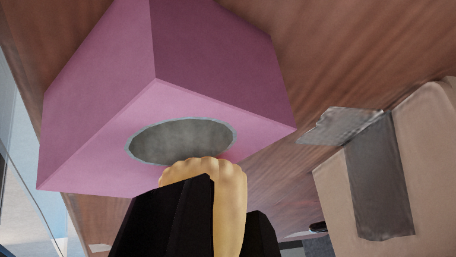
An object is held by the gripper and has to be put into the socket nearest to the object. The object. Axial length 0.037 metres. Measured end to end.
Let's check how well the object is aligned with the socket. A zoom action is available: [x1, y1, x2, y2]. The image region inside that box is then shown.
[50, 17, 290, 257]
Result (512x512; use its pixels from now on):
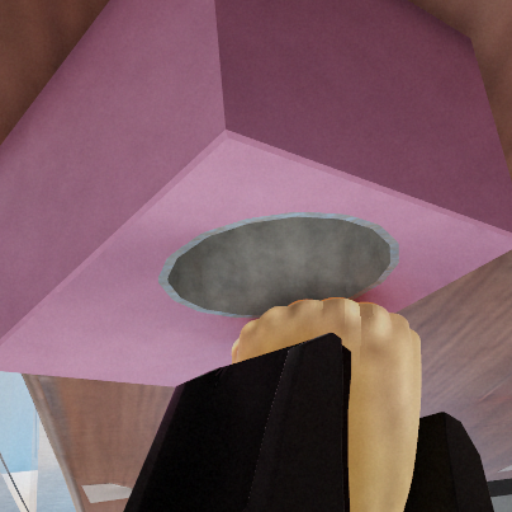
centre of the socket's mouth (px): [282, 271]
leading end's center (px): [327, 348]
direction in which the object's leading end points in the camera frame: [-0.06, -0.75, 0.66]
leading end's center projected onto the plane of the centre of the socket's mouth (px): [323, 316]

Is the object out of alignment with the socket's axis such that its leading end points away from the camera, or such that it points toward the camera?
away

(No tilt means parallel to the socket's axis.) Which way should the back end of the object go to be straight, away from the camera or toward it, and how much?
Away from the camera, 13.9 degrees.

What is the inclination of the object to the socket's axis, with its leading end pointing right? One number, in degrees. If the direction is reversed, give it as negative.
6.4

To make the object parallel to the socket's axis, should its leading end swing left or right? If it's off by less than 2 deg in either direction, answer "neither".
left

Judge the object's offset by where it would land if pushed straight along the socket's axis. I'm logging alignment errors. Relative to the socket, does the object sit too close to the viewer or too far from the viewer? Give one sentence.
It sits too far from the viewer.
